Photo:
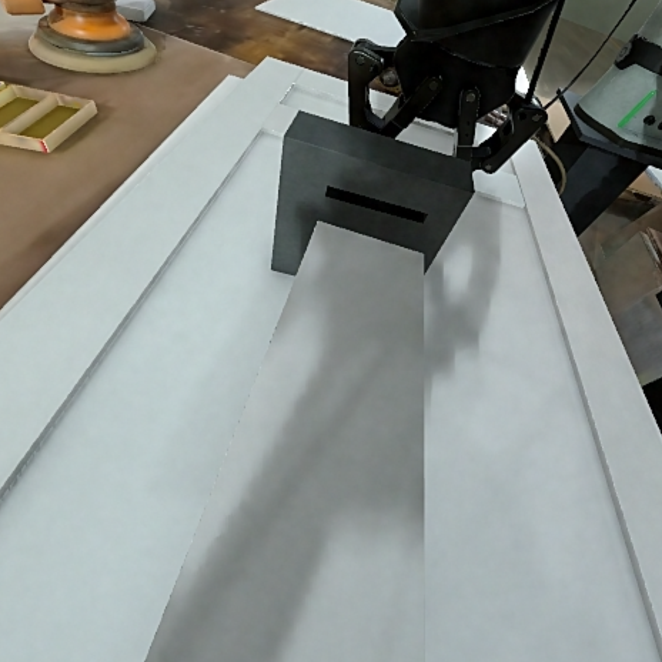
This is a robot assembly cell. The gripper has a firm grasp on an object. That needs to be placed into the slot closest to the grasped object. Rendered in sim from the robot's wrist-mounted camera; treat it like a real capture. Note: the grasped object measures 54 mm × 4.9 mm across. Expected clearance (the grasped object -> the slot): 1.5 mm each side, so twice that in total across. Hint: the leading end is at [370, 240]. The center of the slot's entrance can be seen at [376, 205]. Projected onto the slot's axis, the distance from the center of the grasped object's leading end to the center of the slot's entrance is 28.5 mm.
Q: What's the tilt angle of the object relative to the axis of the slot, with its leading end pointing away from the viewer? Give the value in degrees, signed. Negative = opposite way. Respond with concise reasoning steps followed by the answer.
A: If it were straight, the object would be seen about 47° from end-on
It's seen about 42° from end-on
Its tail end leans 47 - 42 = 5° toward the viewer, so its leading end points away from the viewer
So: 5
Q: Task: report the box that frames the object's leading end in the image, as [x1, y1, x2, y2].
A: [315, 220, 424, 260]
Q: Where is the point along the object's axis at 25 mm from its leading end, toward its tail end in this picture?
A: [363, 279]
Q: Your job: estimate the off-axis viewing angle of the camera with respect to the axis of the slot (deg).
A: 41
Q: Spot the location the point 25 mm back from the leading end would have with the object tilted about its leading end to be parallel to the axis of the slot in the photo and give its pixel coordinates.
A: [363, 282]
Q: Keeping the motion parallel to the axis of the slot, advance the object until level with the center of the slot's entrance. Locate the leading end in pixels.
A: [376, 203]
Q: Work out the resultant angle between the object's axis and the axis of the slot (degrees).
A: 5
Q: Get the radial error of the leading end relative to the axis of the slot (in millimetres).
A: 1.5
